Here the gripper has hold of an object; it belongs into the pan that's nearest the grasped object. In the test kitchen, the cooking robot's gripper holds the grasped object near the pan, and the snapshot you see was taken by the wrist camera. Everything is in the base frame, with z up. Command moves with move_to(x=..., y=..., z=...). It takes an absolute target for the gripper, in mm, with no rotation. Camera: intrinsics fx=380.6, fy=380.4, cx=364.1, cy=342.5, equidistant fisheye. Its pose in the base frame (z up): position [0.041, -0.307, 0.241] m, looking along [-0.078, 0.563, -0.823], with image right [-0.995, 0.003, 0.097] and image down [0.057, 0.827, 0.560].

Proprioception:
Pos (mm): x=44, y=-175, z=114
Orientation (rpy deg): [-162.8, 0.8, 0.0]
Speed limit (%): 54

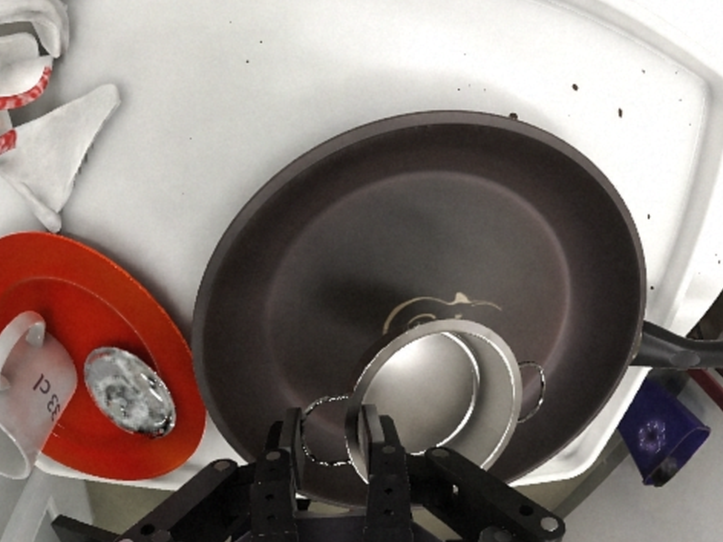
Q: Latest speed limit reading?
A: 54%
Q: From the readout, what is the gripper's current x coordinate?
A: 44 mm
